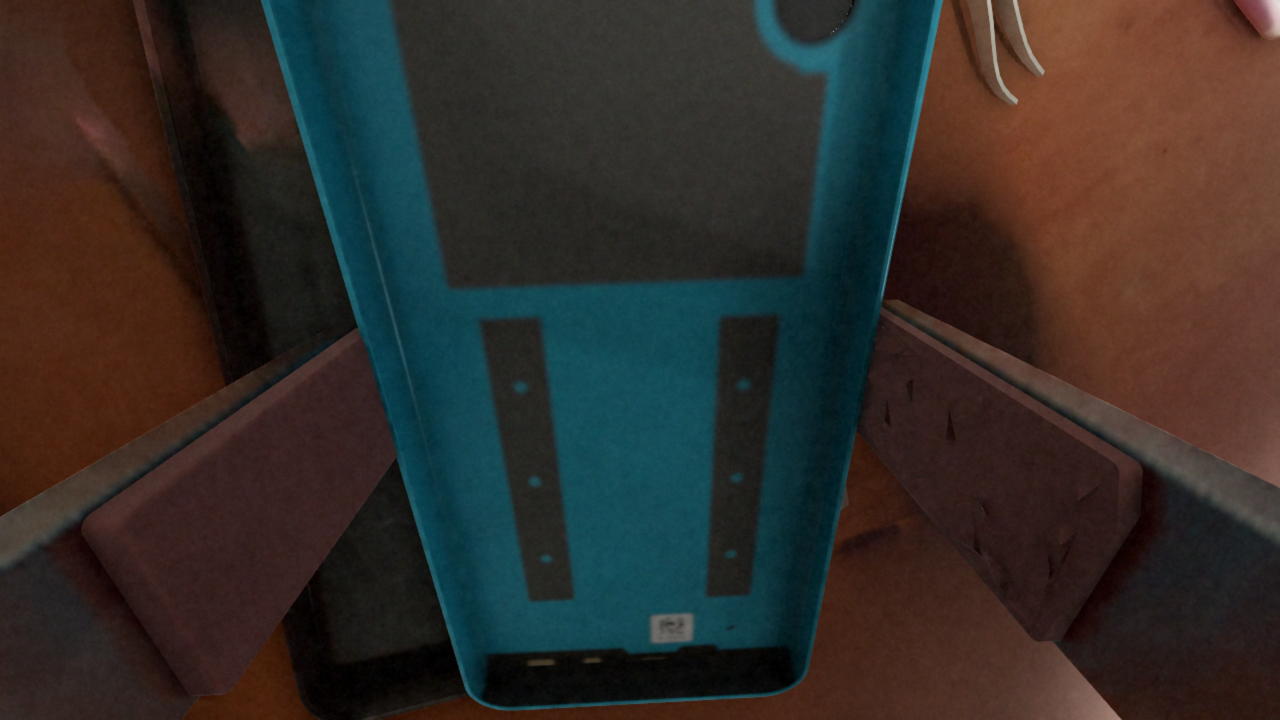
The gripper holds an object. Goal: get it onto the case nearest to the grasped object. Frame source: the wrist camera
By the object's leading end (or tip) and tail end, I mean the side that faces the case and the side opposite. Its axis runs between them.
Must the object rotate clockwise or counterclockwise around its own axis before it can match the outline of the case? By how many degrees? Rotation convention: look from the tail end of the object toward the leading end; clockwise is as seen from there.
clockwise, 1°

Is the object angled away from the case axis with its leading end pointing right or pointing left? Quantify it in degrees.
right, 13°

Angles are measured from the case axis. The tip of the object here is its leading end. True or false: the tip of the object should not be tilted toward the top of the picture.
True

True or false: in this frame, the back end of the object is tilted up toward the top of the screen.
False

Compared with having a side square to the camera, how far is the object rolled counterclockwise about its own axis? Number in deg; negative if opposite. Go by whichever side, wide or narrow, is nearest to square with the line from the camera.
1

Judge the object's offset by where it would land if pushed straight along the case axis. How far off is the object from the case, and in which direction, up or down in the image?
1.8 mm up

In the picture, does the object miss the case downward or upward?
It misses upward in the picture.

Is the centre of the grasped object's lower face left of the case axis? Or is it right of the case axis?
right

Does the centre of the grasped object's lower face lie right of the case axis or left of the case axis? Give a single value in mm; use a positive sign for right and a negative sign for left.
31.6

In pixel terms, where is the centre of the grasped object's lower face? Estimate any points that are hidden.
(625, 368)

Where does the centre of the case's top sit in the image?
(449, 357)

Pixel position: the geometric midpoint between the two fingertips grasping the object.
(625, 375)

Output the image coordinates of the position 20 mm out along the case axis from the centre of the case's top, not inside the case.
(437, 379)

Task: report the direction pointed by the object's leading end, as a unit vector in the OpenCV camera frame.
[-0.04, -0.42, 0.90]

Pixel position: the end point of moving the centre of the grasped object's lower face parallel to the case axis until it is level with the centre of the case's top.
(596, 343)

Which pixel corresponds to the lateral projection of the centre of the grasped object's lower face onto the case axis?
(430, 390)

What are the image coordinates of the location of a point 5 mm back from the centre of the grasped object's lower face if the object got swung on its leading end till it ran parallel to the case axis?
(632, 374)

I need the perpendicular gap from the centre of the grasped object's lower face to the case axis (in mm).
31.7 mm

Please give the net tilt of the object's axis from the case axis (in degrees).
19°
